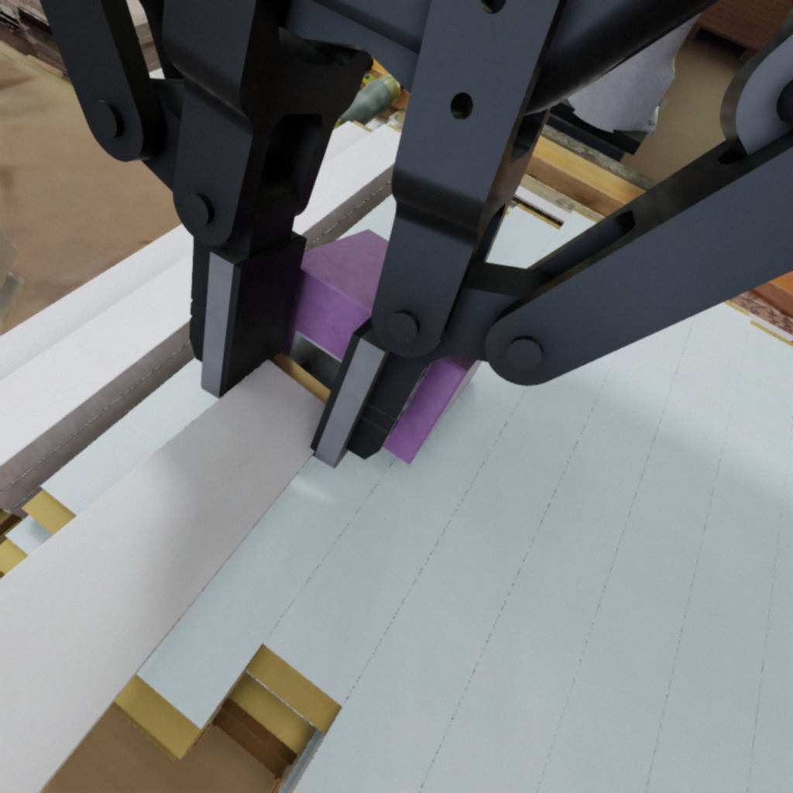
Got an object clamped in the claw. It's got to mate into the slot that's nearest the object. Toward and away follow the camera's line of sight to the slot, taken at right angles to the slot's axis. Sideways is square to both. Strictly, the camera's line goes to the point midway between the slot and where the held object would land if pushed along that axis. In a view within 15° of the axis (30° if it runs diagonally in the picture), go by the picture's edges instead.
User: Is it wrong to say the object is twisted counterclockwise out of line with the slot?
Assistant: Yes
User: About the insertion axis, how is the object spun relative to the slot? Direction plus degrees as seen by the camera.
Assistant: CW 12°
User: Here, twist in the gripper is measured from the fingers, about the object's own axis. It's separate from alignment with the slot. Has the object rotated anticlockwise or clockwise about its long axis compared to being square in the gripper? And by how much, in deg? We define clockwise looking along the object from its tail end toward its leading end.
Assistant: 12° clockwise
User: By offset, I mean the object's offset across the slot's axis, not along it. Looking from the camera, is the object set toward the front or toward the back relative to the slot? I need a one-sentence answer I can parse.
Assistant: It is set toward the back.
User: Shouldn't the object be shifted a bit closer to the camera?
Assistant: Yes
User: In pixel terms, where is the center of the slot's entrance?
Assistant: (334, 380)
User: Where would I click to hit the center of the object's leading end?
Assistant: (313, 384)
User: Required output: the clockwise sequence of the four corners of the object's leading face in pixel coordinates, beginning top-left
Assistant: (281, 350), (351, 406), (343, 416), (275, 361)
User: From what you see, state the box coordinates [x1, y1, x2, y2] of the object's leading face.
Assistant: [275, 350, 351, 416]
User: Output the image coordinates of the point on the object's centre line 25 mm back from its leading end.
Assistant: (251, 446)
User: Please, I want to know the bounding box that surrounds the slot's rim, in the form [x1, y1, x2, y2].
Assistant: [290, 335, 382, 423]
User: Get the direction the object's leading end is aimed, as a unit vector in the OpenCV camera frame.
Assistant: [0.39, -0.56, 0.73]
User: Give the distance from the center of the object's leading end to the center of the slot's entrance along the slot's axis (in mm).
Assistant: 6.0
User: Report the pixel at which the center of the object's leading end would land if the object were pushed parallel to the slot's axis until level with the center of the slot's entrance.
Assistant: (326, 373)
